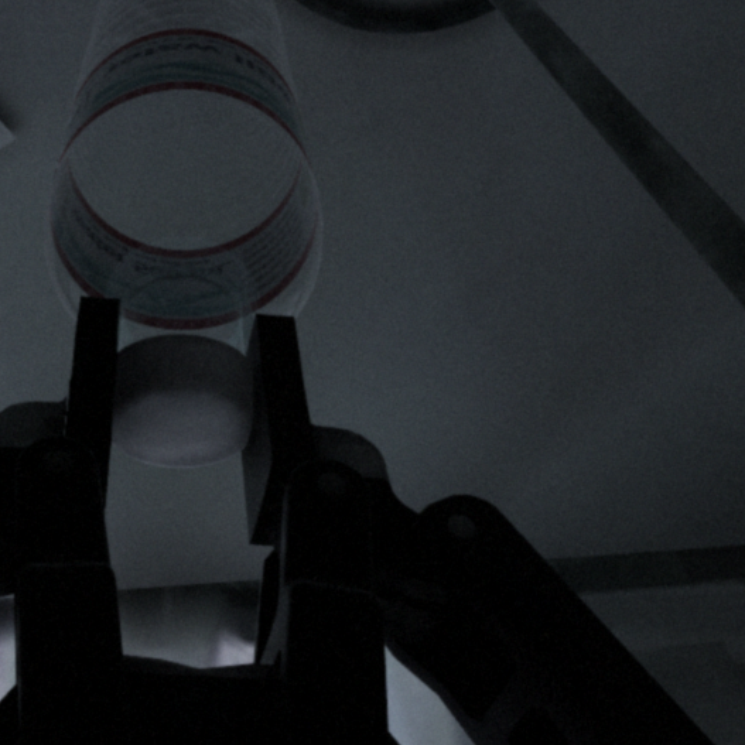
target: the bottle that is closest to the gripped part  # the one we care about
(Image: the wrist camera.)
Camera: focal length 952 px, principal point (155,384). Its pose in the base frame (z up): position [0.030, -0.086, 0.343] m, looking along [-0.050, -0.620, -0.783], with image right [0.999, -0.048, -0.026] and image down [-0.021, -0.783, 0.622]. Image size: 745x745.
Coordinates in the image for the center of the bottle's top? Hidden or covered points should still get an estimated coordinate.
(181,330)
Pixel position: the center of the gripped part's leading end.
(180,380)
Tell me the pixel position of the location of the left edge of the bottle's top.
(108,330)
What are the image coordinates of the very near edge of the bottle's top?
(181,267)
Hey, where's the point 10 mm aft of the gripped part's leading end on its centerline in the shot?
(179,426)
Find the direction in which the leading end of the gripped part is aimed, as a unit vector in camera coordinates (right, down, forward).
[0.04, -0.82, 0.57]
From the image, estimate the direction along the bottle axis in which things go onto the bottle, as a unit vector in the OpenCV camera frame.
[0.03, -0.62, 0.78]
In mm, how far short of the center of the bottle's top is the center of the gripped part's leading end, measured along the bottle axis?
16 mm
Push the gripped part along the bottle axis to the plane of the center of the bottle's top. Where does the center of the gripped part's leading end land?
(180,331)
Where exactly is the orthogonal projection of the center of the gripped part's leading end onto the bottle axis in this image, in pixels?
(180,379)
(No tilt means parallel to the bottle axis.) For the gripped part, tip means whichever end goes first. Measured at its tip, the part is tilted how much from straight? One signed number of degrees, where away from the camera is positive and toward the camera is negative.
-16.7°
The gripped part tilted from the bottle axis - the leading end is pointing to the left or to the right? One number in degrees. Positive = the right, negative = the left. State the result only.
0.8
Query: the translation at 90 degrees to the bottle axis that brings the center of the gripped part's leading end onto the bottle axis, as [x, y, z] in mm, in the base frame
[0.1, 0.2, 0.0]
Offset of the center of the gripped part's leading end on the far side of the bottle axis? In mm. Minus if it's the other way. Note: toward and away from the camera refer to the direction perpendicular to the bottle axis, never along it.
0
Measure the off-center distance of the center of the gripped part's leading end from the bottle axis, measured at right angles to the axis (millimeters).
0 mm
